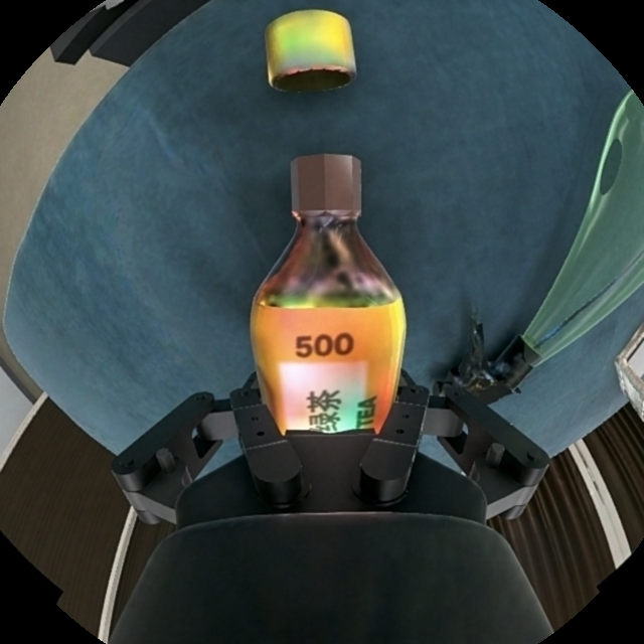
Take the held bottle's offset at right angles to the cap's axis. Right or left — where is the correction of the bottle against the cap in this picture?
Left
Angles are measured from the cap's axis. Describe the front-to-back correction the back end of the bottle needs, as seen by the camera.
Leaning away from the camera
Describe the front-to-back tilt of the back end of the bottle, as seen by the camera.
Leaning toward the camera
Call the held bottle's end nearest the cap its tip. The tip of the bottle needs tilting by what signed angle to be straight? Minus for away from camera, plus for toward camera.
+9°
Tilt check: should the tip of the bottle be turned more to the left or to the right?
left
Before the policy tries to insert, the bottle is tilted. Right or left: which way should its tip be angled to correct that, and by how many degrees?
Left, 4 degrees
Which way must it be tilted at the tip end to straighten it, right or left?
left
